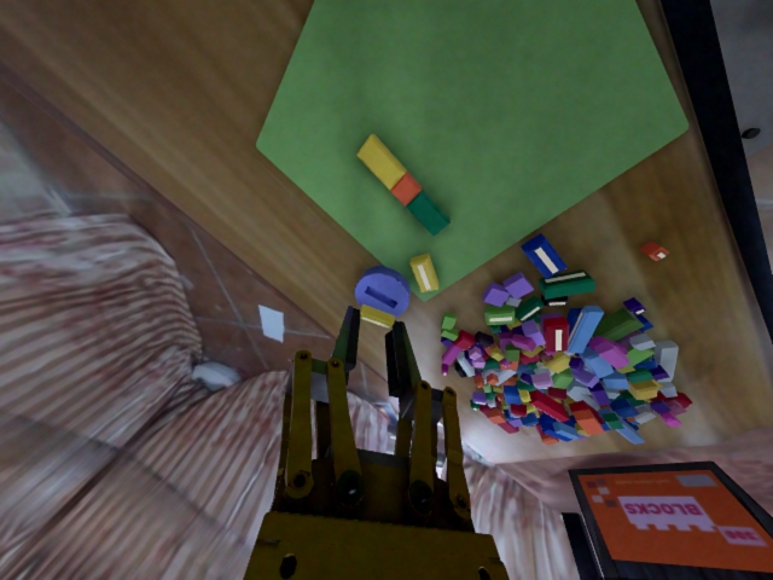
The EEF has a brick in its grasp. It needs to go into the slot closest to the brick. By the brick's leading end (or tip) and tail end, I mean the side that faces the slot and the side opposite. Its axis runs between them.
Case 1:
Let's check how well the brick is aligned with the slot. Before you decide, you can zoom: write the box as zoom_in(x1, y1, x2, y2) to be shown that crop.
zoom_in(300, 220, 430, 350)
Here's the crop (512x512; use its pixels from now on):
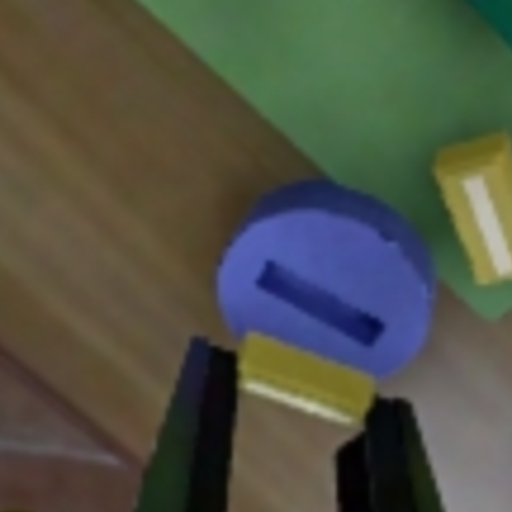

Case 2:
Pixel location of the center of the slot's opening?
(320, 305)

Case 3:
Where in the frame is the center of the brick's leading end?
(305, 362)

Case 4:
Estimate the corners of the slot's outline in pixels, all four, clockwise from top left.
(269, 260), (387, 325), (370, 348), (254, 284)

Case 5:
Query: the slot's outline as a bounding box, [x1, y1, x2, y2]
[254, 260, 387, 348]

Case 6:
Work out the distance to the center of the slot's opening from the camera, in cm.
22.1 cm

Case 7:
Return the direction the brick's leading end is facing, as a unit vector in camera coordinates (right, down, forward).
[0.08, -0.70, 0.71]

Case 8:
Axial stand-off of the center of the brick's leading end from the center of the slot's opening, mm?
16 mm

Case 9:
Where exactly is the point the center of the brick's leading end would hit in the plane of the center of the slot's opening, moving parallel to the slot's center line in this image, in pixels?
(320, 322)

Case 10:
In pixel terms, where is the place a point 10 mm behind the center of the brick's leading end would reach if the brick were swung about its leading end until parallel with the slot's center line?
(295, 391)

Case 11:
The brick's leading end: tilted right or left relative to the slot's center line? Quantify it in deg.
left, 9°

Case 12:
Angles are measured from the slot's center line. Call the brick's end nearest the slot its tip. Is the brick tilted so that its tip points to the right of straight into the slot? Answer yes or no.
no

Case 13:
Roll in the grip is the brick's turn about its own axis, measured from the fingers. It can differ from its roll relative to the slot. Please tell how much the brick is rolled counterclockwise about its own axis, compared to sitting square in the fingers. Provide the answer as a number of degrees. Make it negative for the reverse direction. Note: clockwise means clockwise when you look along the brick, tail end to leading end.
-4

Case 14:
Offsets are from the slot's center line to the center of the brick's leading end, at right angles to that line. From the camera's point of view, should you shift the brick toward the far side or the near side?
The near side
